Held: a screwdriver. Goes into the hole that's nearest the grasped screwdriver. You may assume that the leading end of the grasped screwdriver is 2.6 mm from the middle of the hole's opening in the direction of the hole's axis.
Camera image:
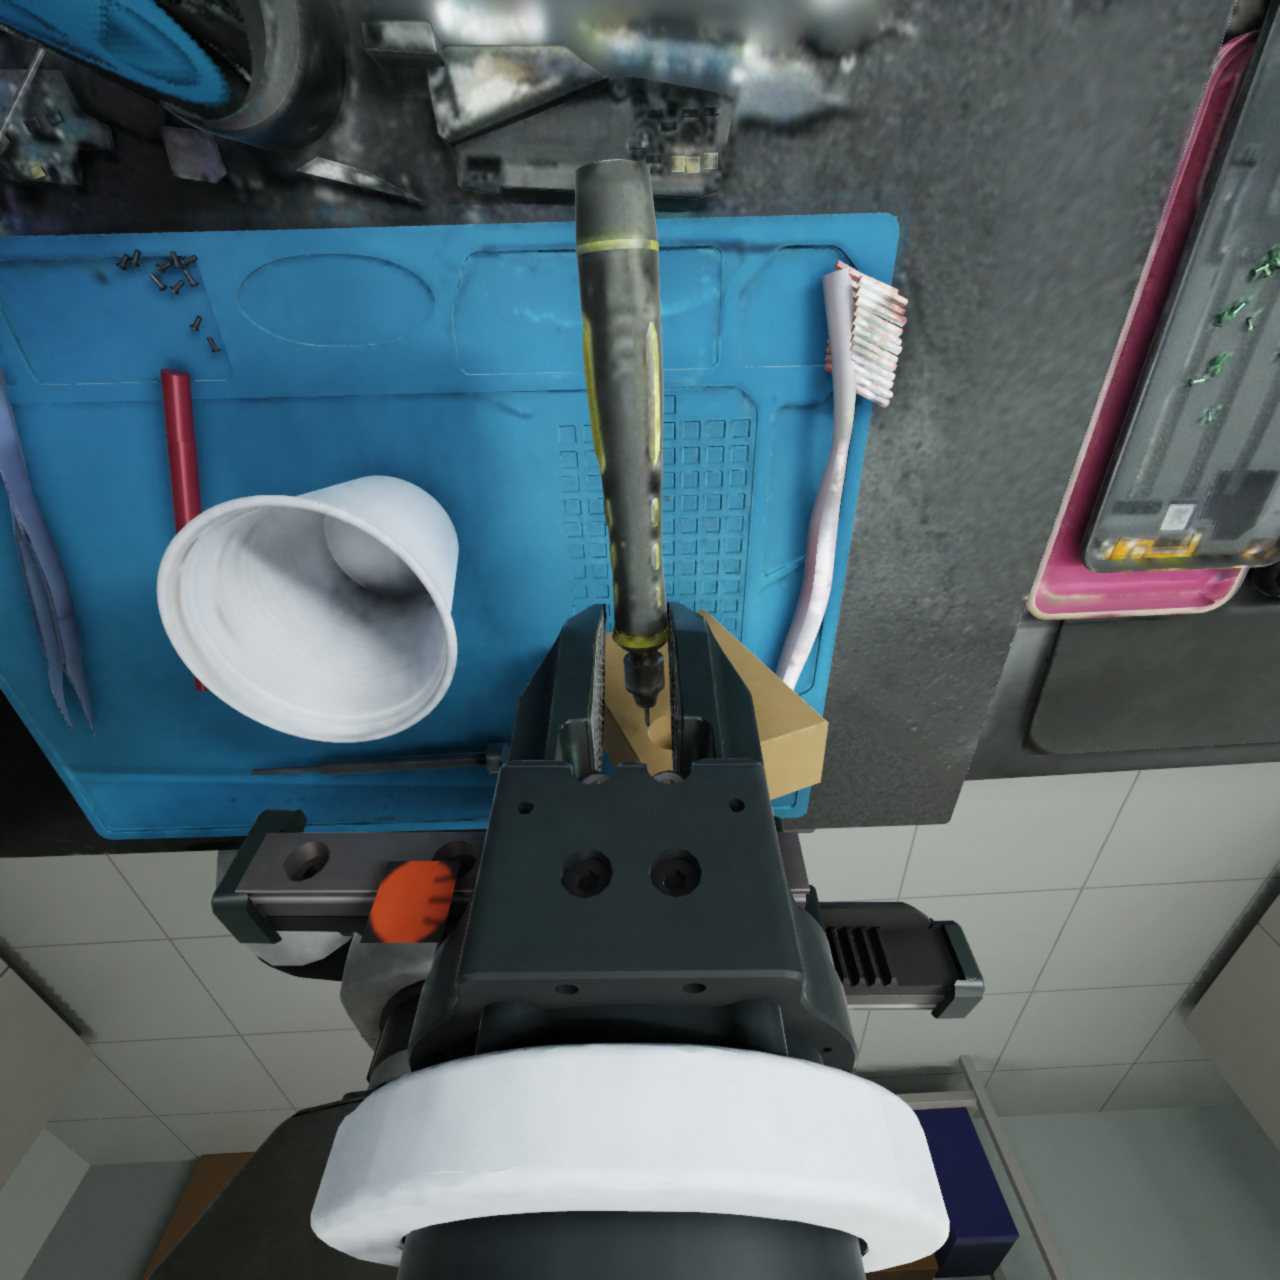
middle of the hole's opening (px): x=675, y=731
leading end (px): x=647, y=726
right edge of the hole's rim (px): x=704, y=730
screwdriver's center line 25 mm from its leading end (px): x=642, y=644
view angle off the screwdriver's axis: 56°
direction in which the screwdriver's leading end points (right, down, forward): [0.06, 0.90, 0.44]
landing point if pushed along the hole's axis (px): x=648, y=733
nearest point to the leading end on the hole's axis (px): x=675, y=724
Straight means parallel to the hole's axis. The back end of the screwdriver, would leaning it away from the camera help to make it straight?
No
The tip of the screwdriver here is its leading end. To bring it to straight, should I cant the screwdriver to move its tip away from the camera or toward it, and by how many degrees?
Tip away from the camera, 5°
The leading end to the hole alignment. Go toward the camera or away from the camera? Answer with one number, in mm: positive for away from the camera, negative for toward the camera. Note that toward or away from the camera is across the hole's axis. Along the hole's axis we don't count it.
0.4
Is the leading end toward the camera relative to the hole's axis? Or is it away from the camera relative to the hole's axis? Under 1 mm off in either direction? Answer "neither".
neither
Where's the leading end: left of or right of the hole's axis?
left
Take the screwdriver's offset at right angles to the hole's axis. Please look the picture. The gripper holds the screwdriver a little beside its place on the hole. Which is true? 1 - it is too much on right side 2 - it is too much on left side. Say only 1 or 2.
2
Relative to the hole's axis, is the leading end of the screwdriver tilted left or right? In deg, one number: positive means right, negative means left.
0
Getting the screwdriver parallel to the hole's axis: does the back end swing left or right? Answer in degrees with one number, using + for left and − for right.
0
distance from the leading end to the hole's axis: 7.7 mm
